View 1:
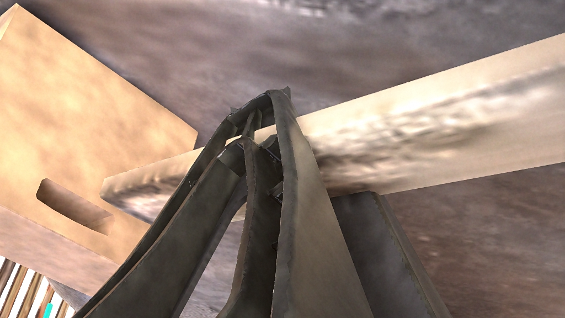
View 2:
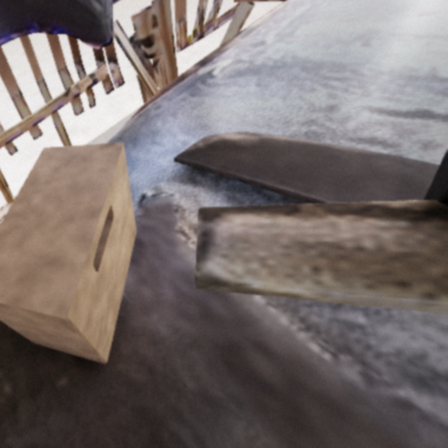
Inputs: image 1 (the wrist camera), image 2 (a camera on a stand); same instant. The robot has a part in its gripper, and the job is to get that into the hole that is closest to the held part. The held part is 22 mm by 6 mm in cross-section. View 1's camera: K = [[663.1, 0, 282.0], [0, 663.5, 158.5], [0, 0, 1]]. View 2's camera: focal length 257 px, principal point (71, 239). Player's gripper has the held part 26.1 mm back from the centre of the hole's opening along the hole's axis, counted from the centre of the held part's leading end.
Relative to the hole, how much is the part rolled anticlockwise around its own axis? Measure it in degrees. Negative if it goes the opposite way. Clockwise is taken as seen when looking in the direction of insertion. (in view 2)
+3
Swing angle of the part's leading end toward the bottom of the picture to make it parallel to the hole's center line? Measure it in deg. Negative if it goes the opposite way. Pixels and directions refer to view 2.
-4
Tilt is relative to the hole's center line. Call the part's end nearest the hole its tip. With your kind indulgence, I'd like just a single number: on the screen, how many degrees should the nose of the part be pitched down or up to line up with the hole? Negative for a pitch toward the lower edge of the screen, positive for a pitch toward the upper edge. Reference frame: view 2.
+4°
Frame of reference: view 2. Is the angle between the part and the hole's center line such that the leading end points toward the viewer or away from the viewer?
away
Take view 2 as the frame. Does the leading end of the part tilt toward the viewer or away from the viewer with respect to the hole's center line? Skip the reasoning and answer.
away
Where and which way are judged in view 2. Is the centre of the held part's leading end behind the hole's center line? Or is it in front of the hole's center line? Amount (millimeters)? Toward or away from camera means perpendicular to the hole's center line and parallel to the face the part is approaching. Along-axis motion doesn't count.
4.9 mm in front
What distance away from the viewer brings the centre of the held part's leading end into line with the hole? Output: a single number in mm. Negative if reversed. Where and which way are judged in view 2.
+4.9
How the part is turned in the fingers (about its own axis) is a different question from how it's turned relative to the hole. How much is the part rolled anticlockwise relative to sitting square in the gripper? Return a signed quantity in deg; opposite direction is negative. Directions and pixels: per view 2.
+8
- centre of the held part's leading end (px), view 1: (140, 206)
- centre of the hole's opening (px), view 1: (76, 208)
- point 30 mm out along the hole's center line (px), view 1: (146, 182)
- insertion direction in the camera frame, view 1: [-0.73, 0.25, 0.64]
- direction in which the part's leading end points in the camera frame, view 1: [-0.70, 0.18, 0.69]
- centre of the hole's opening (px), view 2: (104, 237)
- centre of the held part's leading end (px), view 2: (197, 245)
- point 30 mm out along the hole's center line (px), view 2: (212, 246)
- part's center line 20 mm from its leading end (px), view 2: (298, 248)
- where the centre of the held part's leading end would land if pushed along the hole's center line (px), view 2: (99, 236)
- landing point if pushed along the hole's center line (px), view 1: (80, 227)
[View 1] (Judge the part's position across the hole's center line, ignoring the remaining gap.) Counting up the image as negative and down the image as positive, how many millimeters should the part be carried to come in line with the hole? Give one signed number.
-4.9 mm
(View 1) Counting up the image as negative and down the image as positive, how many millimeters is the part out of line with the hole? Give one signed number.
+4.9 mm
